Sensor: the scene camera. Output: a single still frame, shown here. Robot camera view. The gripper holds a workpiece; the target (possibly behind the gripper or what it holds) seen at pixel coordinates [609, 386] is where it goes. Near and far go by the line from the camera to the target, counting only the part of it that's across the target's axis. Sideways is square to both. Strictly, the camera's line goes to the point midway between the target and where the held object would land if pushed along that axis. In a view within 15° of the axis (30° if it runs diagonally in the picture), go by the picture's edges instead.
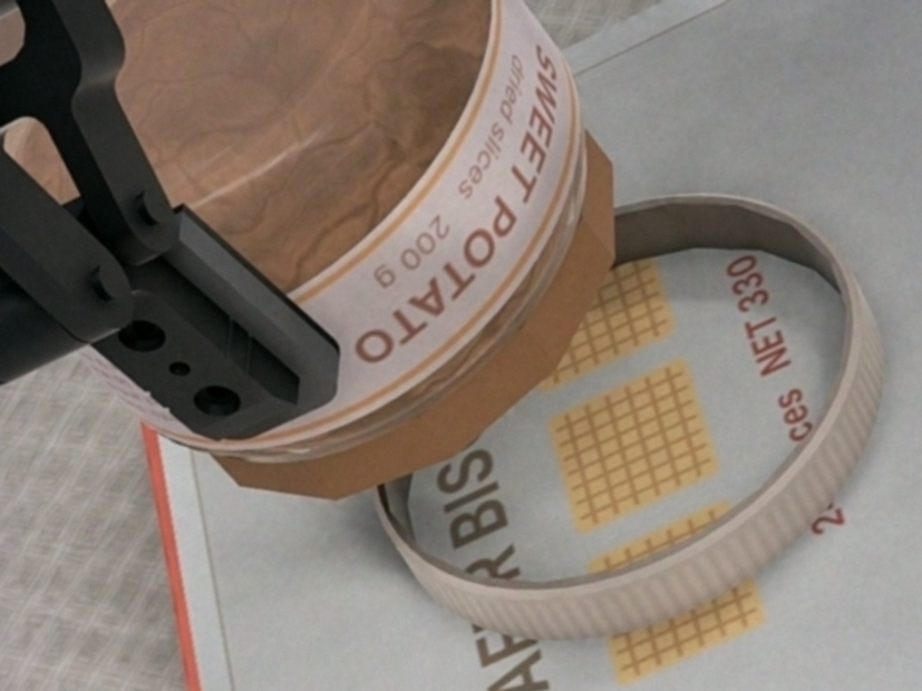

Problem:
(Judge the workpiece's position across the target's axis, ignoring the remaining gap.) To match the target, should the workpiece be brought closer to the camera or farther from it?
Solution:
Closer
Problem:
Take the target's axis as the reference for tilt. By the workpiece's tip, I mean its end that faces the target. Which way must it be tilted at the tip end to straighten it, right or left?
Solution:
left
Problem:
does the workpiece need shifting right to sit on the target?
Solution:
yes
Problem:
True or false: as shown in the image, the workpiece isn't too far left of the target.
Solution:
False
